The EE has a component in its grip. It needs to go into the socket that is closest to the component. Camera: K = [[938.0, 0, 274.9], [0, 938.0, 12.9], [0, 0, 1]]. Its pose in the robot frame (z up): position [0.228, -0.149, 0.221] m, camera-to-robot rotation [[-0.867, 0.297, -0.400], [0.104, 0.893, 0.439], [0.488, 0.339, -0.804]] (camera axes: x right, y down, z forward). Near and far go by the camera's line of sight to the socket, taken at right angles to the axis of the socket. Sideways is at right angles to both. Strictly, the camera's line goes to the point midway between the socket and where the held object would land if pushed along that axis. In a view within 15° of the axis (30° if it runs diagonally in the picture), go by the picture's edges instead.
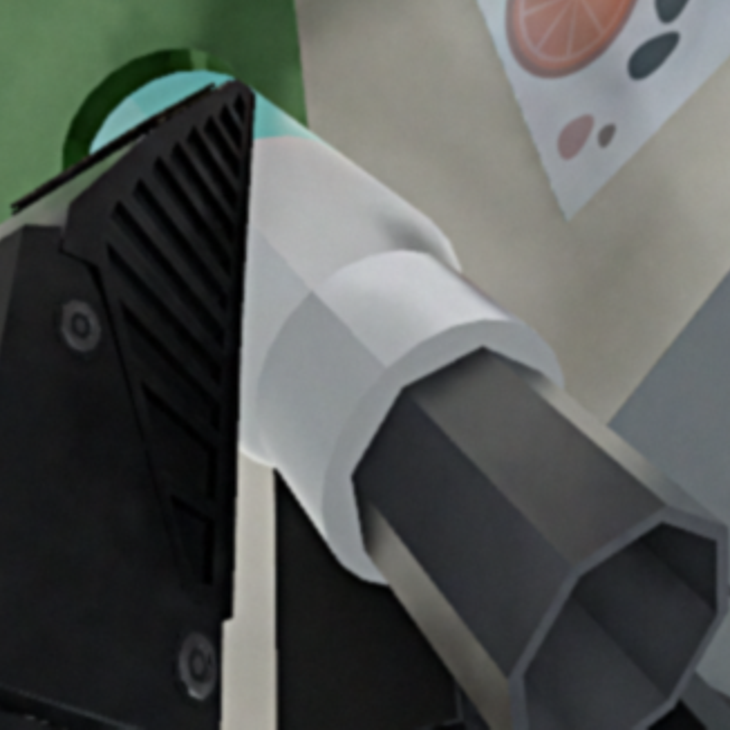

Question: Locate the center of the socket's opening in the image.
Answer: (163, 144)
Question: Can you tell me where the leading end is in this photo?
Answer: (182, 166)
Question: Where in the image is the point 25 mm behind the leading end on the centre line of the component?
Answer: (239, 227)
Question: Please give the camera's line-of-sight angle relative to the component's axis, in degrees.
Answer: 30.9
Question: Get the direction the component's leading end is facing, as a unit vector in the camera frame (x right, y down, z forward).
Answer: [-0.44, -0.23, 0.87]
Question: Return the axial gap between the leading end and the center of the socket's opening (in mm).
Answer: 5.5
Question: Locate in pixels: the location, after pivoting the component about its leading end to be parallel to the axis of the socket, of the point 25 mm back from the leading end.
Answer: (248, 242)
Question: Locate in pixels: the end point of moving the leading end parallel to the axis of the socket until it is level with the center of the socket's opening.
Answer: (169, 151)
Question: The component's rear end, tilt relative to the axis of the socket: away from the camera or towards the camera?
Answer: towards
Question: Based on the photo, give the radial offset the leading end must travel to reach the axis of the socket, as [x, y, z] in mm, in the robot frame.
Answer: [1.0, -1.9, 0.0]
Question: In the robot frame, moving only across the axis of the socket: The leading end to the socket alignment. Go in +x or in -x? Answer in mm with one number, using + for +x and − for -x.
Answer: +1.0
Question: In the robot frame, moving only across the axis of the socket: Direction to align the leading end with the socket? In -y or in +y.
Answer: -y
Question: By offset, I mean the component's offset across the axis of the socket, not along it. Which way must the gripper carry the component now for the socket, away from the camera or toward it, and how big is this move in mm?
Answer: Toward the camera, 2.2 mm.
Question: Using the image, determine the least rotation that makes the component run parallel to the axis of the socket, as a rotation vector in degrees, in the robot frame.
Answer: [-7, -2, 0]
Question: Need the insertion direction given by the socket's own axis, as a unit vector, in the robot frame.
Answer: [0.00, 0.00, -1.00]
